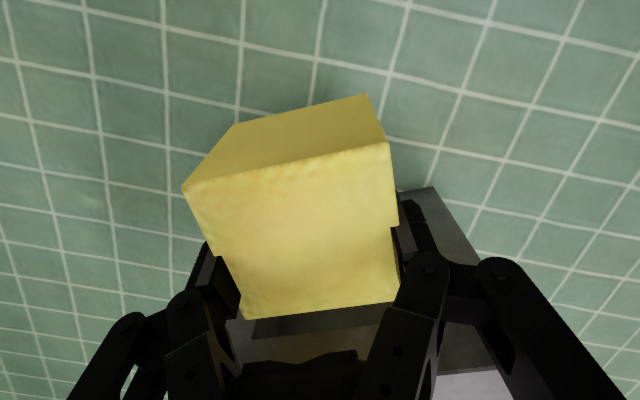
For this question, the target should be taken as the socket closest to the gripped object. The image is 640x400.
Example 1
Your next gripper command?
Tilt the gripped object's tail end 3 deg away from the camera, pivoting on its leading end. Move the gripped object 0.8 mm away from the camera. Then slide it straight in.
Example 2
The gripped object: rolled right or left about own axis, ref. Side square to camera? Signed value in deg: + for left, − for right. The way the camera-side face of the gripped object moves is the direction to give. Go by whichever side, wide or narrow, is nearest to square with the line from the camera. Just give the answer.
+11
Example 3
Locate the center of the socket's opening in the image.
[330, 277]
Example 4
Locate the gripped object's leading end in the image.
[325, 258]
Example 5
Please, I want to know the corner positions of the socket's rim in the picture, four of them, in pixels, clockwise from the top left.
[275, 249], [388, 231], [412, 319], [250, 340]
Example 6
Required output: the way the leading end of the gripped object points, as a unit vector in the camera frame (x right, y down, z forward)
[0.21, 0.84, 0.49]
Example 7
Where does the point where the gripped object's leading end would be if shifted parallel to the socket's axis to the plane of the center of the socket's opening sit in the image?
[330, 278]
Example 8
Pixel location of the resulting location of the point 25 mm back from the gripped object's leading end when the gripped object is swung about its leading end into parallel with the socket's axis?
[314, 217]
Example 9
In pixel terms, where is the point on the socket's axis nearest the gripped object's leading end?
[324, 257]
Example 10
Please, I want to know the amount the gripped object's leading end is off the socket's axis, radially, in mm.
0.8
